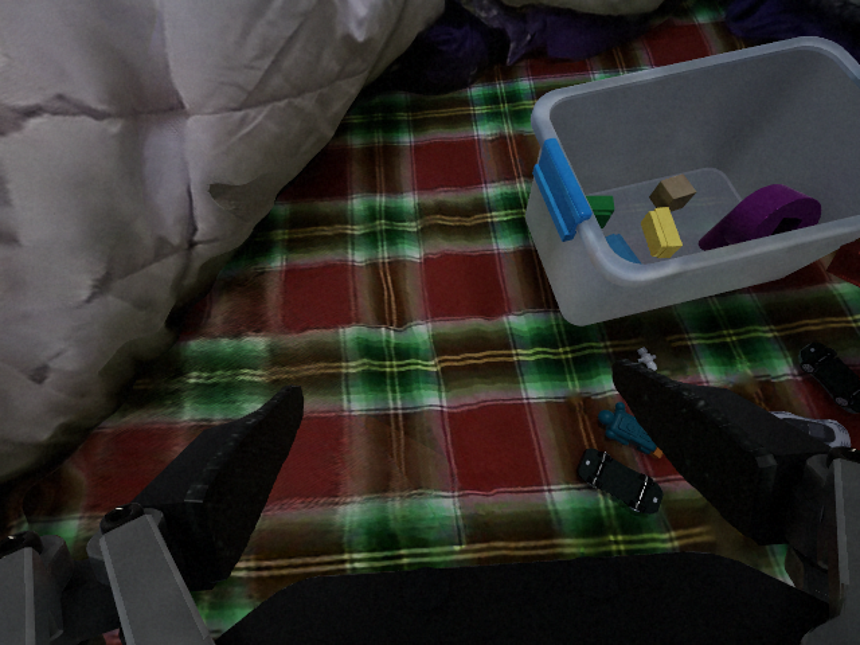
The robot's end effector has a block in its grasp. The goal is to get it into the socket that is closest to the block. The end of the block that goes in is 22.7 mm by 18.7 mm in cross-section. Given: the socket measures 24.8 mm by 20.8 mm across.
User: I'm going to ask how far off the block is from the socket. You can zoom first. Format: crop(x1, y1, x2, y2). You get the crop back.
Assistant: crop(710, 130, 860, 280)
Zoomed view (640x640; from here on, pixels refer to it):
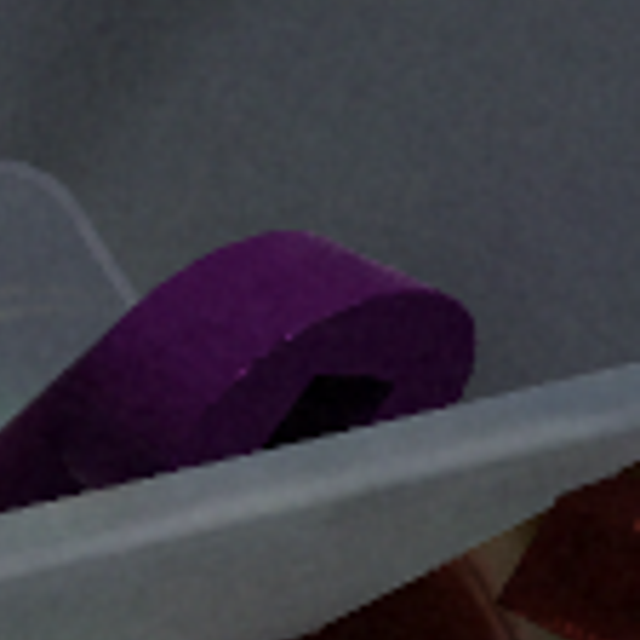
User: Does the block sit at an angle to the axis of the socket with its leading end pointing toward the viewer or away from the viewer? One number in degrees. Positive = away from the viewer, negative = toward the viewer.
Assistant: -6
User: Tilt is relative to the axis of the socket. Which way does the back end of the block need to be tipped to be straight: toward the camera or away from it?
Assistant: The back end needs to be tipped toward the camera.
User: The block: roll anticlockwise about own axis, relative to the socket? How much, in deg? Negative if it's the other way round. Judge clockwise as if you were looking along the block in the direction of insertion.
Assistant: +17
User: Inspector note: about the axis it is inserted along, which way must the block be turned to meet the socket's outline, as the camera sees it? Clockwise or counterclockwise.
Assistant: clockwise
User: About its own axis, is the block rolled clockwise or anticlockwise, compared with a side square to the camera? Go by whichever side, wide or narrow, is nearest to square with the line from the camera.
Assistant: anticlockwise
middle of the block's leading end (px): (570, 534)
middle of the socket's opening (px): (315, 434)
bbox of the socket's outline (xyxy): [232, 374, 402, 490]
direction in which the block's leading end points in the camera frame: [-0.27, -0.60, 0.75]
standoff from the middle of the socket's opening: 51.3 mm
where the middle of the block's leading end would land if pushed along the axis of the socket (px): (328, 400)
